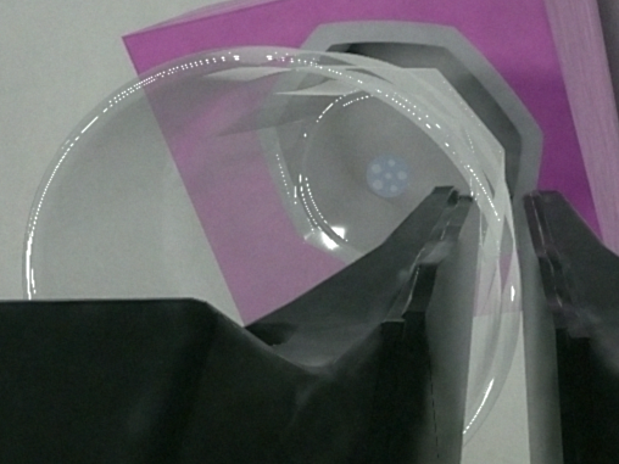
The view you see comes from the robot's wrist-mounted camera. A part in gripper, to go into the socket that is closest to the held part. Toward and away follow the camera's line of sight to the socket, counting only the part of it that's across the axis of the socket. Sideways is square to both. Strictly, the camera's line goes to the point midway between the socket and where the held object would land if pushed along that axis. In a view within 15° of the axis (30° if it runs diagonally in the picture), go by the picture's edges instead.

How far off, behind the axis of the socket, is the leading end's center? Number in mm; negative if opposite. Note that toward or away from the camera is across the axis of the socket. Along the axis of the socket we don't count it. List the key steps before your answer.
Leading end at (389, 174), socket at (398, 159)
Gap along the axis ≈ 8.9 mm
Pushed straight in, it lands at (399, 162)
Its miss has a component of 1.3 px away from the viewer
Scale that way ≈ 2.97 px/mm
Offset = 1.3 / 2.97 = 0.4 mm
Answer: 0.4
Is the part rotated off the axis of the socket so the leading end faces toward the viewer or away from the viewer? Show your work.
If it were straight, the part would be seen about 32° from end-on
It's seen about 18° from end-on
Its rear end leans 32 - 18 = 14° toward the viewer, so its leading end points away from the viewer
Answer: away
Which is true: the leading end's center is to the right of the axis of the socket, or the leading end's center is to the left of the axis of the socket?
right
